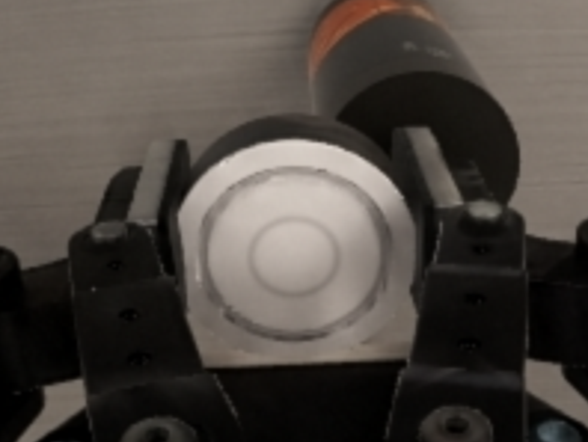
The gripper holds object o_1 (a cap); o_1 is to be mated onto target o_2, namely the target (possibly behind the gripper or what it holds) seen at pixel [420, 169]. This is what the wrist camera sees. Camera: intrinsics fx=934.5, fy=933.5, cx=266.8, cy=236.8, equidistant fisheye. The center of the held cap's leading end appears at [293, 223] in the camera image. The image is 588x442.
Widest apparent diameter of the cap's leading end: 232 px
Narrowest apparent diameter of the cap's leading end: 207 px
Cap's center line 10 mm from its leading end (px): [294, 250]
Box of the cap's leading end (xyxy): [177, 113, 409, 321]
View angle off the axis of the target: 24°
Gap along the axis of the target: 22.6 mm
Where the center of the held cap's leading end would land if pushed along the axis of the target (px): [292, 172]
